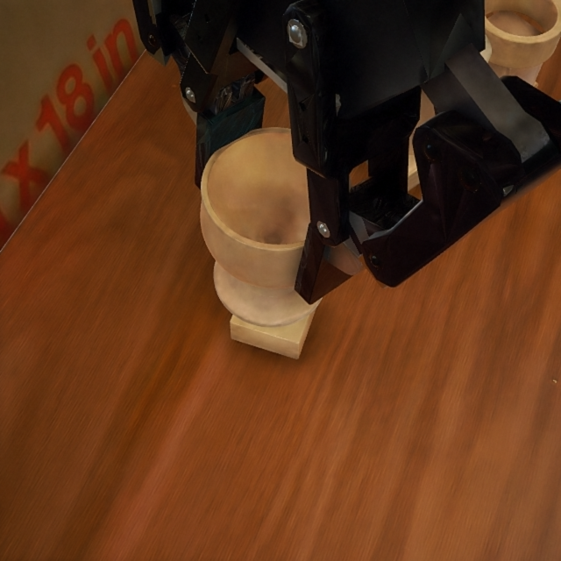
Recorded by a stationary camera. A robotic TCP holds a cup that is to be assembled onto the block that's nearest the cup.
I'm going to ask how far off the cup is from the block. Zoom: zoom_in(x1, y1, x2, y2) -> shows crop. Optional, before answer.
zoom_in(100, 140, 370, 410)
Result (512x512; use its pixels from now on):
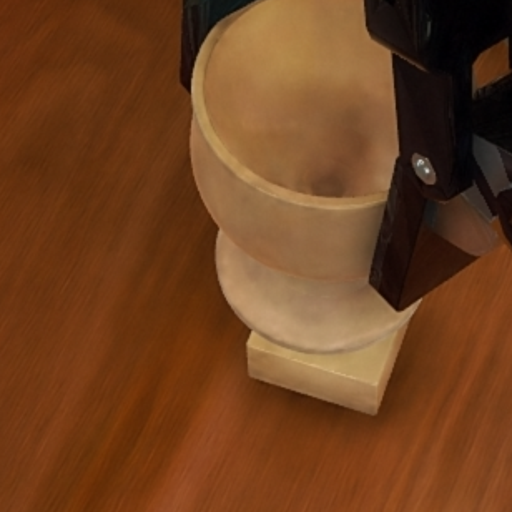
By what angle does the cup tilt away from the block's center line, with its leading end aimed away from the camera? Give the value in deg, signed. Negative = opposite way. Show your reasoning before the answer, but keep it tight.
If it were straight, the cup would be seen about 31° from end-on
It's seen about 30° from end-on
Its top leans 31 - 30 = 1° closer to the camera, so its leading end points farther from the camera
Answer: +1
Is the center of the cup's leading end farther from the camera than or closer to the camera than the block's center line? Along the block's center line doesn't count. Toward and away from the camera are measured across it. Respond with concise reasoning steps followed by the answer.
Leading end at [323, 261], block at [333, 306]
Gap along the axis ≈ 24.8 mm
Pushed straight on, it lands at [321, 322]
Its miss has a component of 16.3 px closer to the camera
Scale that way ≈ 4.2 px/mm
Offset = 16.3 / 4.2 = 3.9 mm
Answer: closer
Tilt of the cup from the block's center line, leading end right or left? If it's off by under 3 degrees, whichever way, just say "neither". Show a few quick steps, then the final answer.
Leading end at [323, 261]
50 mm back along its center line: [333, 112]
If it were straight, that would be at [328, 107]
The difference has a component of 5.2 px right
At about 6.04 px/mm, that's 5.2 / 6.04 = 0.9 mm
Its top leans asin(0.9 / 50) = 1° that way, so its leading end points left
Answer: neither
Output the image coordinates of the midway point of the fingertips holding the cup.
[327, 176]
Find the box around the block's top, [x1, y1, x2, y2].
[244, 230, 420, 386]
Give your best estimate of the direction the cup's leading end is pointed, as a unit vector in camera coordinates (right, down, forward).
[-0.05, 0.49, 0.87]
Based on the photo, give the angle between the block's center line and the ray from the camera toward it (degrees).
29 degrees
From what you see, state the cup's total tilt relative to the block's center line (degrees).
2 degrees
